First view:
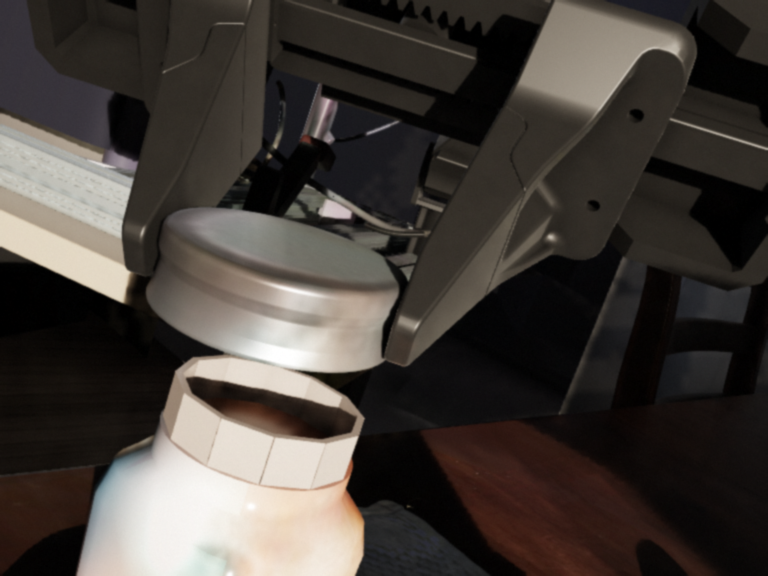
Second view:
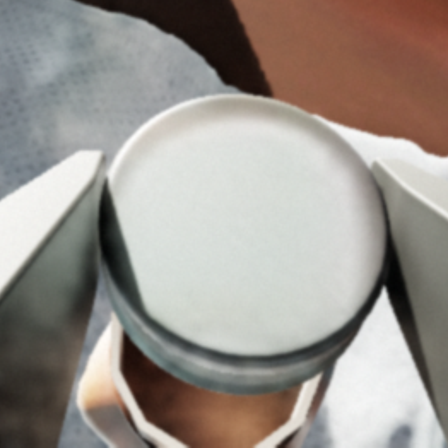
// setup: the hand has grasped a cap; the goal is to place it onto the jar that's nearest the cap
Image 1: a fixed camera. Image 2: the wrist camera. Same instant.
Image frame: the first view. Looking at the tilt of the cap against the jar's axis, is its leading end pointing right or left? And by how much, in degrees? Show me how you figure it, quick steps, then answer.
Leading end at [271, 317]
10 mm back along its center line: [286, 262]
If it were straight, that would be at [289, 262]
The difference has a component of 2.5 px left
At about 6.02 px/mm, that's 2.5 / 6.02 = 0.4 mm
Its rear end leans asin(0.4 / 10) = 2° that way, so its leading end points right
So: 2° right
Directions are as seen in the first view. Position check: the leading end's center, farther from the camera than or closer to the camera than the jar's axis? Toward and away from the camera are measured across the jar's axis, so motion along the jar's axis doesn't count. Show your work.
The first view: leading end at [271, 317], jar at [272, 395]
The second view: leading end at [235, 247], jar at [215, 338]
Let g be the gap along the axis, d the offset away from the first view's camera, and s the offset to the right in the first view
s ≈ -4.3 mm
In the first view it looks 12.4 mm out along the axis: 0.93 g + 0.36 d + 0.01 s = 12.4
In the second view it looks 13.4 mm out along the axis: 0.24 g - 0.89 d - 0.38 s = 13.4
Solving: g = 16.7 mm, d = -8.7 mm
So: Closer
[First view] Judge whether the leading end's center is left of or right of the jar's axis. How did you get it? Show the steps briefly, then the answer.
Leading end at [271, 317], jar at [272, 395]
Gap along the axis ≈ 16.7 mm
Pushed straight on, it lands at [244, 405]
Its miss has a component of 24.0 px left
Scale that way ≈ 5.6 px/mm
Offset = 24.0 / 5.6 = 4.3 mm
So: Left
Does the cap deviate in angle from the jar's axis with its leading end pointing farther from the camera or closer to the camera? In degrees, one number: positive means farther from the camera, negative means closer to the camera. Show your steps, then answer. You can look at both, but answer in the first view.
If it were straight, the cap would be seen about 74° from end-on
It's seen about 71° from end-on
Its rear end leans 74 - 71 = 3° closer to the camera, so its leading end points farther from the camera
So: 3
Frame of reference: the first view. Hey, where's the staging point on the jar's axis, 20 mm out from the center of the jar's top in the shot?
[304, 295]
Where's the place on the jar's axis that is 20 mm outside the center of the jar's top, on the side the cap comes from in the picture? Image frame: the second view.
[222, 303]
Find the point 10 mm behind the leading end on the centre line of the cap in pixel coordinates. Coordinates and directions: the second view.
[242, 218]
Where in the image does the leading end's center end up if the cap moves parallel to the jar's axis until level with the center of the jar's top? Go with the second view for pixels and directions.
[229, 281]
